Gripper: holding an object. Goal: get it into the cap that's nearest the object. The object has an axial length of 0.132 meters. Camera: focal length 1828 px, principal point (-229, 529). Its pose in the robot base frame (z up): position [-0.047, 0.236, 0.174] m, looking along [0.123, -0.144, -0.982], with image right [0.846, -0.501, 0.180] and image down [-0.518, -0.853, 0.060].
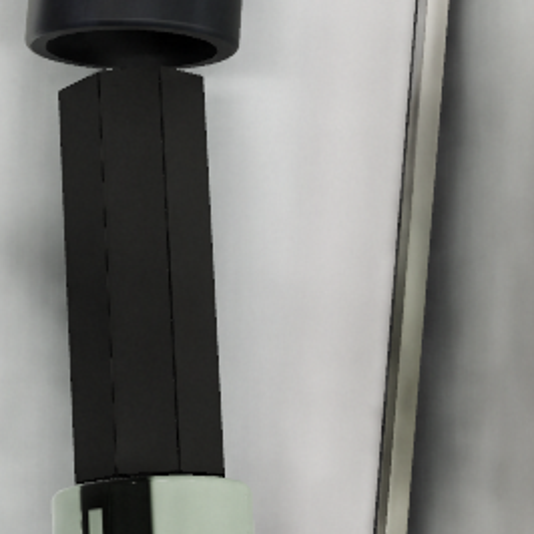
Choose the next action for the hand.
Swing the object's tail end 7° left and 9° farther from the camera, pivoting on its leading end. Shift the object 3.3 mm closer to the camera. Then push it straight in.
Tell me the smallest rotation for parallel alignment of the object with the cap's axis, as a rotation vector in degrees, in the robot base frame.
[9, -6, -3]
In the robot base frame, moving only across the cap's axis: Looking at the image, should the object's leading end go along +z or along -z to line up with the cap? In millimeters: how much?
+z, 3.0 mm
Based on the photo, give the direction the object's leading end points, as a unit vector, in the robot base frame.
[0.51, 0.84, -0.19]
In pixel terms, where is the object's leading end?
(131, 93)
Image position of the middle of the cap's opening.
(130, 49)
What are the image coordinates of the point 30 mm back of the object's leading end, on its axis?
(146, 416)
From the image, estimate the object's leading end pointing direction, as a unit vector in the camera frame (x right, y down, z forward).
[-0.02, -0.99, 0.13]
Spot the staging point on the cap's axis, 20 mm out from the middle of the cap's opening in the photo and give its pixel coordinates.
(113, 273)
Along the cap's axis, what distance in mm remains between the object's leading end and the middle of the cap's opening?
3.3 mm
